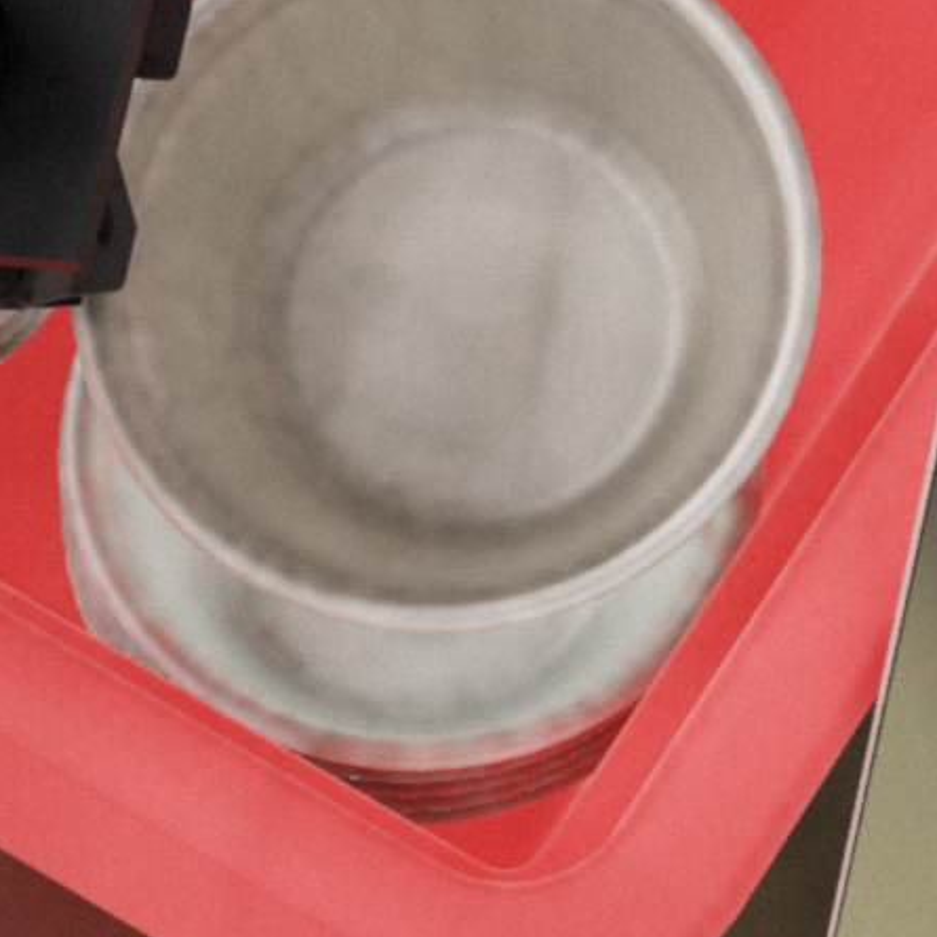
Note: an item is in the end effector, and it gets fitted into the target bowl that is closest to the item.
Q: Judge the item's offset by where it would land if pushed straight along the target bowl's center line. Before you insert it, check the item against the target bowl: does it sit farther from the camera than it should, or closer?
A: Farther

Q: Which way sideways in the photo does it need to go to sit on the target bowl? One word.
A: left

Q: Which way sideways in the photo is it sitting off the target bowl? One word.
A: right

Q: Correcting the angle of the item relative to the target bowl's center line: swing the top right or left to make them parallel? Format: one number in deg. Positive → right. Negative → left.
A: 7.2

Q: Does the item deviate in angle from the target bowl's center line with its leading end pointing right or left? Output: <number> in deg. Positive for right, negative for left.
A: 7.2

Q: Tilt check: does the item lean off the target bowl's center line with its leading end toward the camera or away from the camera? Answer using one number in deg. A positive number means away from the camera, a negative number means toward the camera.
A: 12.1

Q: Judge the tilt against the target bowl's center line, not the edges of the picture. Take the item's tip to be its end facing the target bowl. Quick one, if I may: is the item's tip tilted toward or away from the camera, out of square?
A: Away
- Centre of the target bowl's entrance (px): [417, 437]
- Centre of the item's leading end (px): [476, 319]
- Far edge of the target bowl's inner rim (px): [426, 145]
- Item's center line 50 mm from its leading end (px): [446, 265]
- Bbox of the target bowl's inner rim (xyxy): [92, 146, 741, 740]
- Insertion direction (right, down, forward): [-0.06, 0.39, 0.92]
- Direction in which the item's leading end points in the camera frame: [0.06, 0.19, 0.98]
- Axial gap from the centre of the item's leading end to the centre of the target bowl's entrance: 44 mm
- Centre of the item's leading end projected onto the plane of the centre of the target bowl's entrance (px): [472, 406]
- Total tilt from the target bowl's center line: 14.1°
